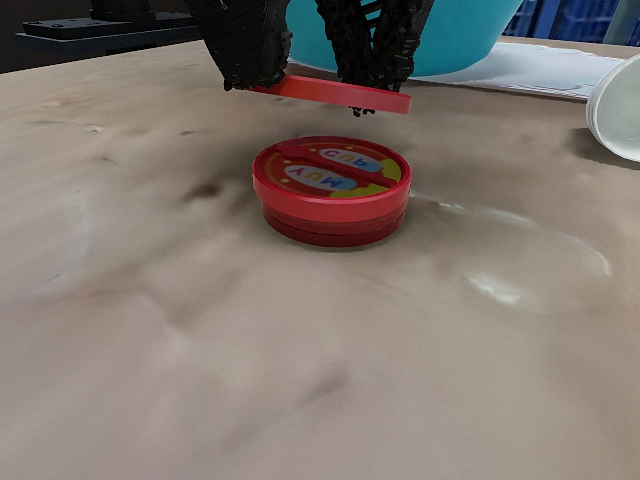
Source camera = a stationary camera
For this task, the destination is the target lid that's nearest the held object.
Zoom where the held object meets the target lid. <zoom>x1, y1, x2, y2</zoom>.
<zoom>180, 0, 510, 330</zoom>
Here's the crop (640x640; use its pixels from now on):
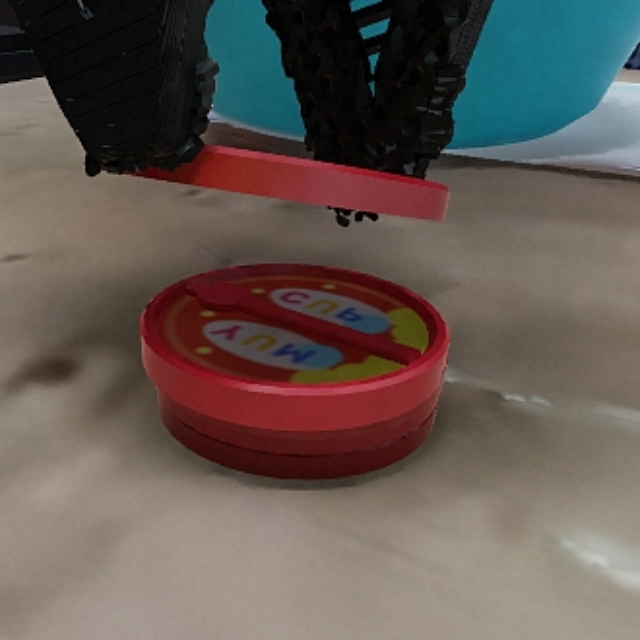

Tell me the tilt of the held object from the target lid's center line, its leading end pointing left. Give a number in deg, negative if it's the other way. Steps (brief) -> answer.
Leading end at (267, 193)
10 mm back along its center line: (277, 116)
If it were straight, that would be at (269, 116)
The difference has a component of 7.6 px right
At about 7.38 px/mm, that's 7.6 / 7.38 = 1.0 mm
Its tail end leans asin(1.0 / 10) = 6° that way, so its leading end points left
Final answer: 6

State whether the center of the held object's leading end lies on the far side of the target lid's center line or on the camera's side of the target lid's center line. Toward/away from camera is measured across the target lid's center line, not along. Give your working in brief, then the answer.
Leading end at (267, 193), target lid at (295, 315)
Gap along the axis ≈ 20.1 mm
Pushed straight on, it lands at (263, 325)
Its miss has a component of 11.0 px towards the camera
Scale that way ≈ 2.58 px/mm
Offset = 11.0 / 2.58 = 4.3 mm
Final answer: camera's side

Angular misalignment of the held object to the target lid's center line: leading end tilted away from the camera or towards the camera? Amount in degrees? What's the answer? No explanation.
towards, 14°

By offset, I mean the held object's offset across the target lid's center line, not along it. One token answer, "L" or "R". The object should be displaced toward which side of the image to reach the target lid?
R
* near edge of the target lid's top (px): (295, 392)
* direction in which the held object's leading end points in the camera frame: [-0.14, 0.92, 0.36]
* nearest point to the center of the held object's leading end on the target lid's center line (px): (302, 187)
